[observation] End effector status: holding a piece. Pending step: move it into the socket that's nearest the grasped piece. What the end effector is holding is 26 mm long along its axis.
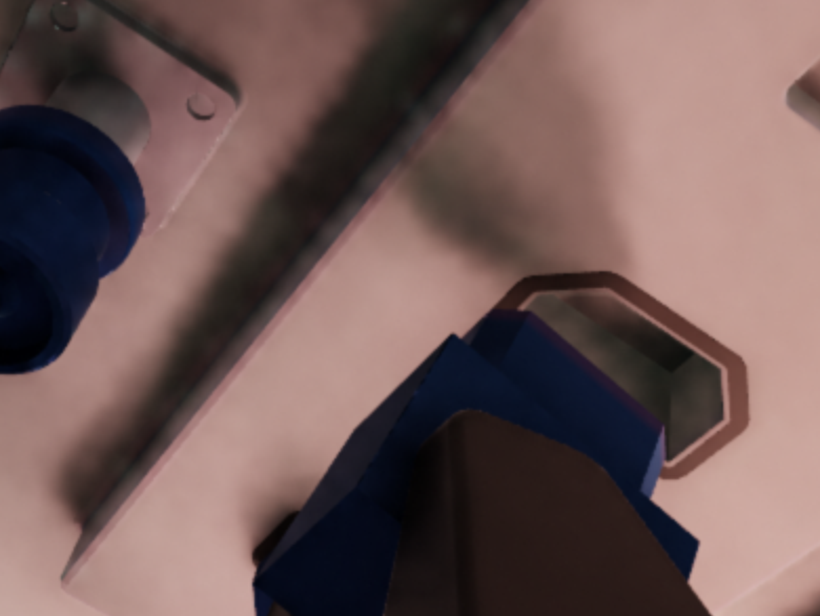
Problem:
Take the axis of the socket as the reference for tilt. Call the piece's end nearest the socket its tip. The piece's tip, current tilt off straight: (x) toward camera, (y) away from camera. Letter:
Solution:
y
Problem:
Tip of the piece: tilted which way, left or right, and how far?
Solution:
11° to the right
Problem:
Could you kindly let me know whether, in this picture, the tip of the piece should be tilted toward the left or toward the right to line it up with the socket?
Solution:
The tip should be tilted toward the left.
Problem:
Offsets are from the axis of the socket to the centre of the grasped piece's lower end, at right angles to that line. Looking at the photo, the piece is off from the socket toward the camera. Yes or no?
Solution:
Yes
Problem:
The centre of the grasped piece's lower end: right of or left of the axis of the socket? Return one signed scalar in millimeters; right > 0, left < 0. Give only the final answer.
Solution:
-4
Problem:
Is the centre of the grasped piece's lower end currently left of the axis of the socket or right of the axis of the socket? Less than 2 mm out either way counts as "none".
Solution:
left
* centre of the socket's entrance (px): (620, 370)
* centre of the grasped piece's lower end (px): (562, 397)
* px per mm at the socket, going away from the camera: 9.8
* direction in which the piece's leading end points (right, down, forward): [0.39, -0.55, 0.74]
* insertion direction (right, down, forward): [0.20, -0.64, 0.74]
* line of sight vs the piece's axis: 39°
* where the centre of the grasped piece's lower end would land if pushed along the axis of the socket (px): (572, 321)
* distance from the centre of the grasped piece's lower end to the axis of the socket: 6 mm
